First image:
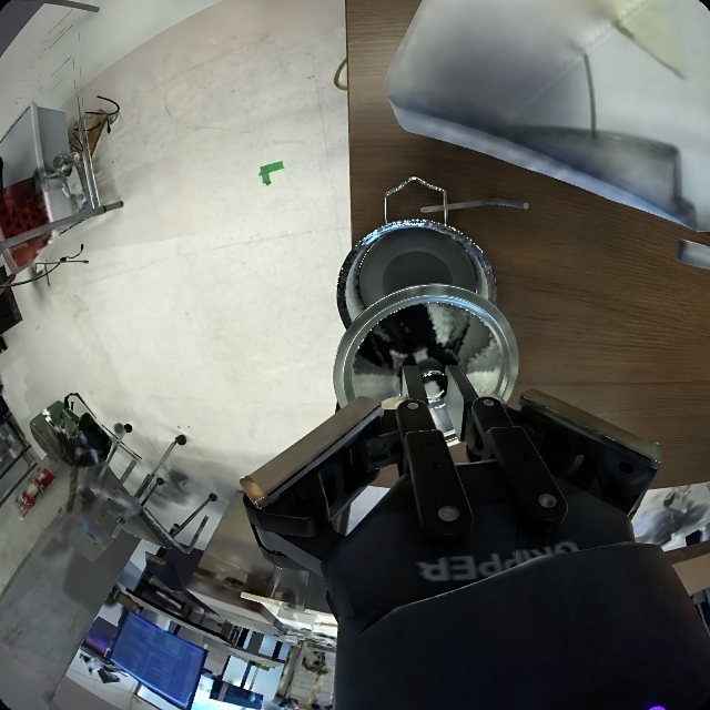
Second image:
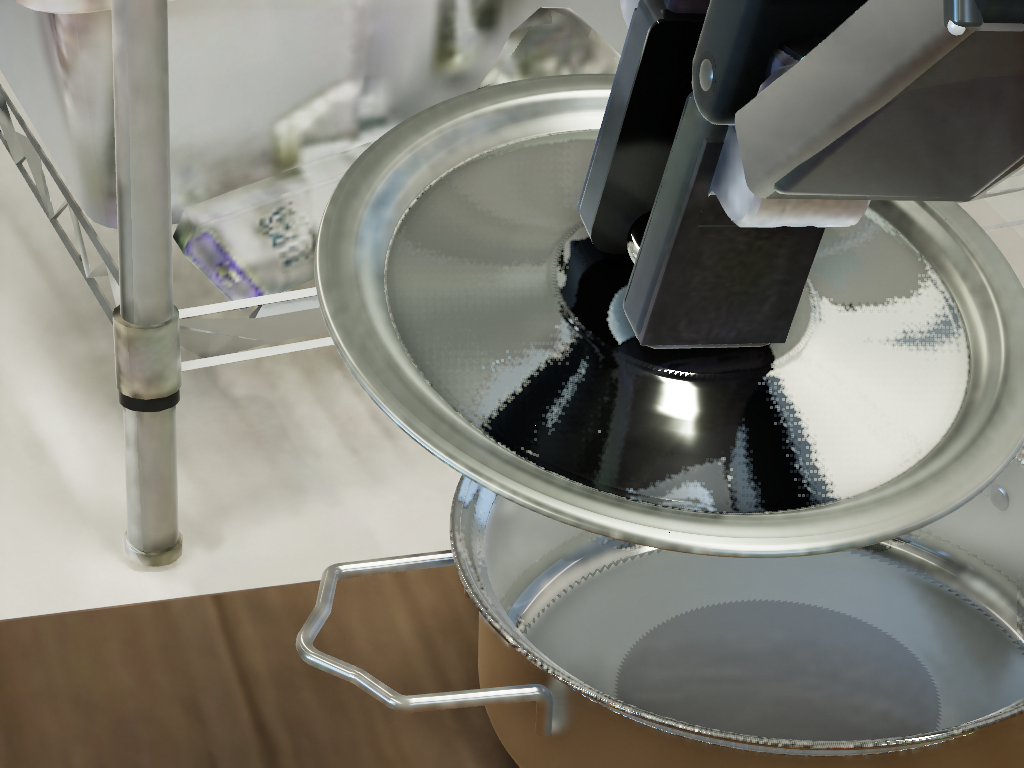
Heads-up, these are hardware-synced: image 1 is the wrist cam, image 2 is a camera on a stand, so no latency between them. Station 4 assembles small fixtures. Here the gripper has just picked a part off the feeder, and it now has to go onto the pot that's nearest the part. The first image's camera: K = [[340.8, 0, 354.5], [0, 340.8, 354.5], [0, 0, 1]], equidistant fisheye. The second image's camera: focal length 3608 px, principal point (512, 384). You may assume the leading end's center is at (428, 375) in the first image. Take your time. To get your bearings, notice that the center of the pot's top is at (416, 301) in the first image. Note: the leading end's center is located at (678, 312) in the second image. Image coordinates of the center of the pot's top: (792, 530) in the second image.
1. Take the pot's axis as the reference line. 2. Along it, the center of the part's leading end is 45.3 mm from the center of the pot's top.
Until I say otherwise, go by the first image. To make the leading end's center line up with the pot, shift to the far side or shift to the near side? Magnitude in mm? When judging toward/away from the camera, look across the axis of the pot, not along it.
near side, 23 mm

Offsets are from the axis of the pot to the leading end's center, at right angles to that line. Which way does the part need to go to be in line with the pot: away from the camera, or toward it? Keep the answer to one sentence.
It needs to go toward the camera.

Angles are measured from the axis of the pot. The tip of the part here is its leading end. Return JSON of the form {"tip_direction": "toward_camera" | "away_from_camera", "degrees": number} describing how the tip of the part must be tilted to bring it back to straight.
{"tip_direction": "toward_camera", "degrees": 5}

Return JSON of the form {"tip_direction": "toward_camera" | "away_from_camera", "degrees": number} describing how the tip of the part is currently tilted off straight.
{"tip_direction": "away_from_camera", "degrees": 5}

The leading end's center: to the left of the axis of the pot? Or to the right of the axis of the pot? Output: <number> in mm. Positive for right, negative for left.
8

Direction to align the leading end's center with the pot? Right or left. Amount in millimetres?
left, 8 mm

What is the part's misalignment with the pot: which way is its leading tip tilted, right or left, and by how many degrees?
Left, 10 degrees

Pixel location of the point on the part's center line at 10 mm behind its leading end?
(432, 385)

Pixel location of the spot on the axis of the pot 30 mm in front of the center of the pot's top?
(415, 322)

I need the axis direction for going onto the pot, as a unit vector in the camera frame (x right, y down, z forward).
[0.18, -0.51, 0.84]

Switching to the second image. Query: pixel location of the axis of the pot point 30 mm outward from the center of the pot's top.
(809, 355)

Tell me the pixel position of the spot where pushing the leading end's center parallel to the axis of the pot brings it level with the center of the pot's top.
(659, 586)

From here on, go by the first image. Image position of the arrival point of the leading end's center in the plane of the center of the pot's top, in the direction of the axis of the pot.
(428, 335)
